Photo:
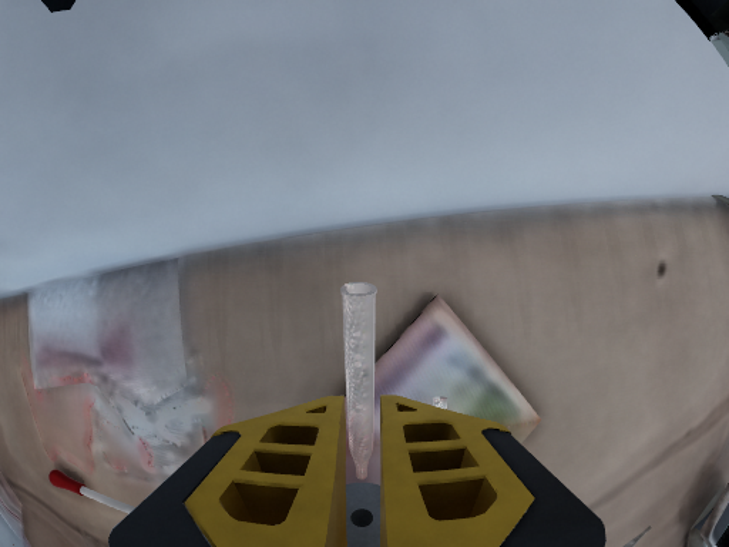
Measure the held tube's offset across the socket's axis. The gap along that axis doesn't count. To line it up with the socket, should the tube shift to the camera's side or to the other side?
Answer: the other side
